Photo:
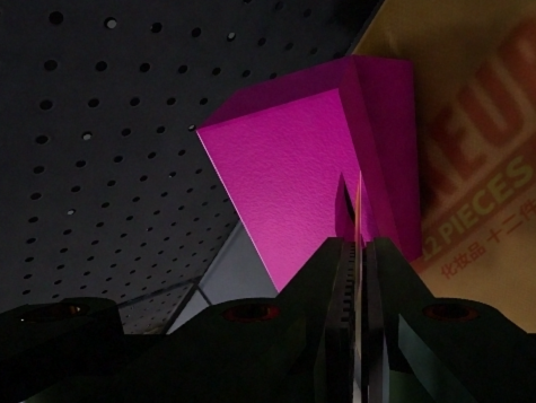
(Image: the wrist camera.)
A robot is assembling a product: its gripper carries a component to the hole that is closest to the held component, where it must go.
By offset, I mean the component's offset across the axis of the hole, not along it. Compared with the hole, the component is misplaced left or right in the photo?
Right
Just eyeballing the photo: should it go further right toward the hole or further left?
It should go further left.
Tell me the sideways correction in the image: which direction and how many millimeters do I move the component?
Left, 6.3 mm
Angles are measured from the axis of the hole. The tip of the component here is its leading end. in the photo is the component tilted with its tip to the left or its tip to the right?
left
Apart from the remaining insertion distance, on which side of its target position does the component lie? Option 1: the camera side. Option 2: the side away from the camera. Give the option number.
1
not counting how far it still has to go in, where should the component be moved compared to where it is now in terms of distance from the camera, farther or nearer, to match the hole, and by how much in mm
farther, 6.4 mm
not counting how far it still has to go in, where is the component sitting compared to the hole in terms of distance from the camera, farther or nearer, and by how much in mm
nearer, 6.4 mm
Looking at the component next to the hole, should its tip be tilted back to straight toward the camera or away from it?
Its tip should be tilted back away from the camera.
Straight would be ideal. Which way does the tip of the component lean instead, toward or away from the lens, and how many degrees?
Toward the lens, 5.0°
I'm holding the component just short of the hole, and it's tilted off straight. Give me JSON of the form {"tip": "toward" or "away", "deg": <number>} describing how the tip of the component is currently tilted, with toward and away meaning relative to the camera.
{"tip": "toward", "deg": 5.0}
